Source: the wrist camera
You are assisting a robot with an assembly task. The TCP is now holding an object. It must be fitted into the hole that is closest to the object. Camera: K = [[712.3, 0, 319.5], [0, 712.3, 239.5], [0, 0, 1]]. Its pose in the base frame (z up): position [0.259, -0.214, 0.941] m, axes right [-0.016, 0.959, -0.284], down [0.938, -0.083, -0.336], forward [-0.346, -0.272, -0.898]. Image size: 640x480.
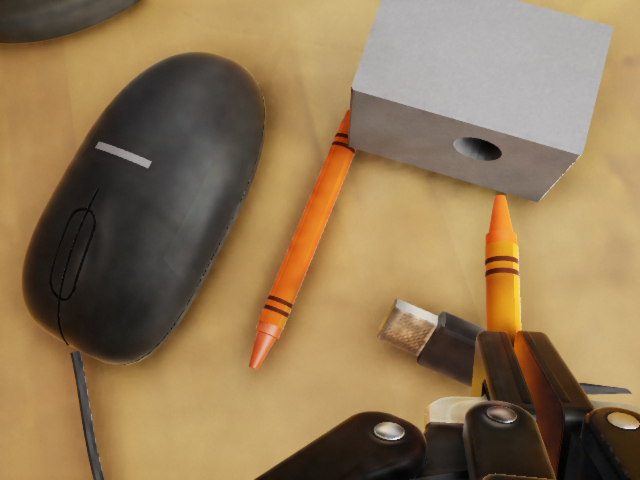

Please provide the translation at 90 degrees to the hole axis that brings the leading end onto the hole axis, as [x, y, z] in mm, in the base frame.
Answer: [-2.6, -8.3, 0.2]

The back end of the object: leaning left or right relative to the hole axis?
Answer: right

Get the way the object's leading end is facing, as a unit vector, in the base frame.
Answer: [-1.00, 0.04, -0.04]

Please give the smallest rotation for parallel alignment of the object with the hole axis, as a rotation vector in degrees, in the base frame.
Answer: [1, 2, -15]

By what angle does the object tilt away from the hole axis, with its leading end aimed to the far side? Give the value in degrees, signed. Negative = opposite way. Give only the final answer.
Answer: 5

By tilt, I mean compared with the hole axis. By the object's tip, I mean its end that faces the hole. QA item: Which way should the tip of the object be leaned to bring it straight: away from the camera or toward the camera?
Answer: The tip should be leaned 5° toward the camera.

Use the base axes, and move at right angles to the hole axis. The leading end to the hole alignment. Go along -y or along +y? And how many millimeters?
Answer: 8.3 mm -y
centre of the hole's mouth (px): [477, 149]
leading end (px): [499, 195]
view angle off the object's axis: 65 deg
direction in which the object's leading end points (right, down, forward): [0.07, -0.93, 0.37]
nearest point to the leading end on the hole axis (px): [465, 189]
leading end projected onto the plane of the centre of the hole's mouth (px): [510, 155]
